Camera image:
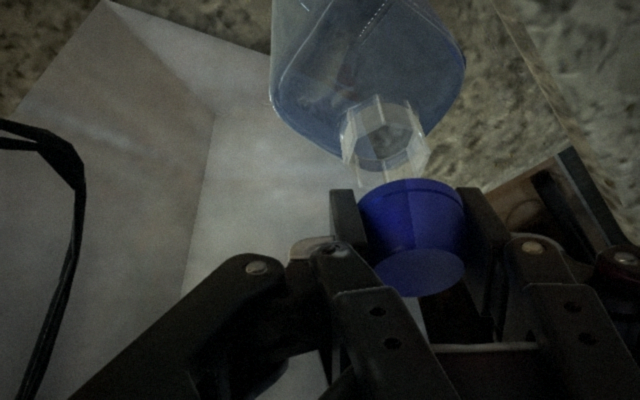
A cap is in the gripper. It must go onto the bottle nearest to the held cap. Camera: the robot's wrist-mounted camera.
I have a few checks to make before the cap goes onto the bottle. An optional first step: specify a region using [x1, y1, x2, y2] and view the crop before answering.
[260, 40, 550, 330]
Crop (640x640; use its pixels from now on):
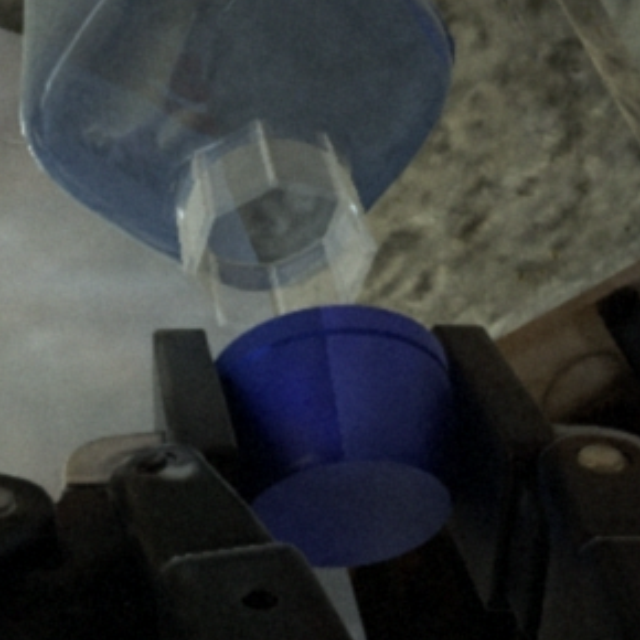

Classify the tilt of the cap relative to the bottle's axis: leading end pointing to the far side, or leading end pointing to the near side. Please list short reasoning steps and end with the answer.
Leading end at [323, 377]
20 mm back along its center line: [345, 507]
If it were straight, that would be at [351, 481]
The difference has a component of 27.5 px to the far side
At about 5.9 px/mm, that's 27.5 / 5.9 = 4.7 mm
Its tail end leans asin(4.7 / 20) = 14° that way, so its leading end points to the near side
So: near side

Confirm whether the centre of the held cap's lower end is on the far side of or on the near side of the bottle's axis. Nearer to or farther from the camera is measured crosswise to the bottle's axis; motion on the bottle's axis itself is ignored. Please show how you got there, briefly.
Leading end at [323, 377], bottle at [281, 262]
Gap along the axis ≈ 12.7 mm
Pushed straight on, it lands at [309, 321]
Its miss has a component of 63.4 px to the far side
Scale that way ≈ 5.88 px/mm
Offset = 63.4 / 5.88 = 10.8 mm
So: far side

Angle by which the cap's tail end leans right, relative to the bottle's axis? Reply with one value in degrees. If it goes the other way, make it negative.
-4
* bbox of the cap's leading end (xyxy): [204, 298, 444, 444]
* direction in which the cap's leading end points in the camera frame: [-0.03, -0.78, 0.62]
